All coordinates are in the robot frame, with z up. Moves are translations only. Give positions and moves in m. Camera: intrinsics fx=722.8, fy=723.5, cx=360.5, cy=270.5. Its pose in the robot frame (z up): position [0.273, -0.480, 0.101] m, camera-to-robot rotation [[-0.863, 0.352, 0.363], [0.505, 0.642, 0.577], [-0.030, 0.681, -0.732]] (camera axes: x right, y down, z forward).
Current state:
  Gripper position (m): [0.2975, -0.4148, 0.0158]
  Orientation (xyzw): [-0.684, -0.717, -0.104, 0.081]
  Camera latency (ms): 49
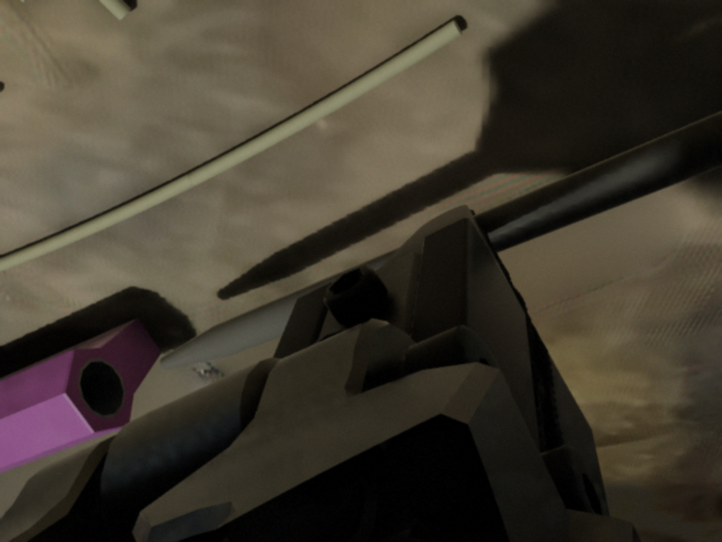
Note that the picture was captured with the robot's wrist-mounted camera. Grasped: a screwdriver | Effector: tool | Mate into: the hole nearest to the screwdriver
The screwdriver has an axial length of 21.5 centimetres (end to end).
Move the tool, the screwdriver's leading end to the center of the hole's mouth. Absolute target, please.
[0.3102, -0.4168, 0.0181]
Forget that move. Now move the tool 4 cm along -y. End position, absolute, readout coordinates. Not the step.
[0.2975, -0.4548, 0.0158]
